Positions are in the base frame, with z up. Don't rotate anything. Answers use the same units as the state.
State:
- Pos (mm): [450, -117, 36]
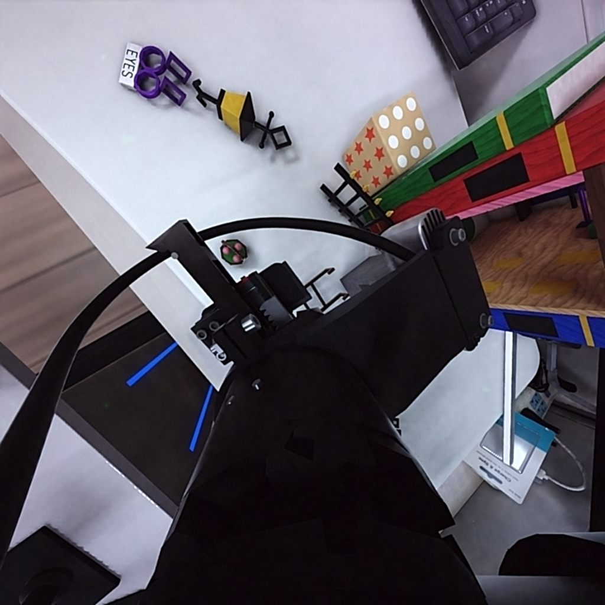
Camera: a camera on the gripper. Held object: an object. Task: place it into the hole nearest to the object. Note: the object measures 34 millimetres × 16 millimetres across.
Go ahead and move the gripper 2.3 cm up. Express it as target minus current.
[0, 0, 23]
